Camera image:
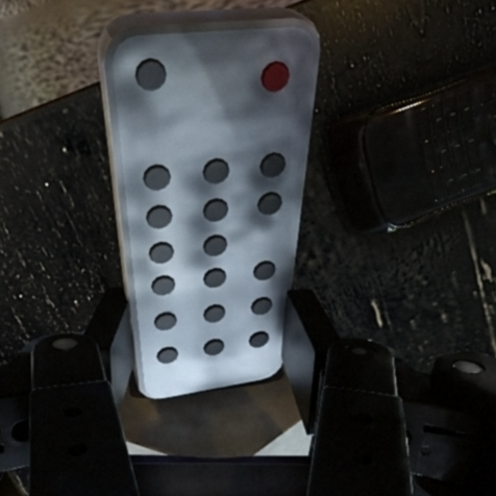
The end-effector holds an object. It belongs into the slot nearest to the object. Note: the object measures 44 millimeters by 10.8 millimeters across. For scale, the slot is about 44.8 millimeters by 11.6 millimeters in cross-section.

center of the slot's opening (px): [206, 375]
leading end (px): [209, 379]
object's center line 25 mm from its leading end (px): [209, 316]
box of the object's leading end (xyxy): [143, 357, 274, 403]
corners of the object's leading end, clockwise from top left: [143, 379], [264, 357], [274, 379], [149, 403]
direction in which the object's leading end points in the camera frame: [-0.01, 0.79, 0.62]
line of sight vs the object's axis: 44°
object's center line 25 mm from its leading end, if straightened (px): [209, 317]
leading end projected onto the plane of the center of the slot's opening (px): [209, 411]
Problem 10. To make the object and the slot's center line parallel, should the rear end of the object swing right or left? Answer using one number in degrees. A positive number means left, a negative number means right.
0
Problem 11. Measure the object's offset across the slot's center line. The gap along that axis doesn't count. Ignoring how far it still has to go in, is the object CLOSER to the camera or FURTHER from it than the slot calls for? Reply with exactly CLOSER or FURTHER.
CLOSER
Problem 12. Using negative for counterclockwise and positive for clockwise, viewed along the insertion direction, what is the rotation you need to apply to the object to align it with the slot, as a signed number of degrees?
+5°
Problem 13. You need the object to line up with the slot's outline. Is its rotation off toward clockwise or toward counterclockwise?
It's off toward counterclockwise.
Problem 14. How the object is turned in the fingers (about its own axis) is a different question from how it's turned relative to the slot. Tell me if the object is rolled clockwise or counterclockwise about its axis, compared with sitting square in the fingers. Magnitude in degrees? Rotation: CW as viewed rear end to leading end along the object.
14° counterclockwise
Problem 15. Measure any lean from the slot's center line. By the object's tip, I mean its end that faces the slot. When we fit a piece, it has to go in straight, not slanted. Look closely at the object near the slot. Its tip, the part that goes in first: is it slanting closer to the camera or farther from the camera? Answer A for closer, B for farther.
A
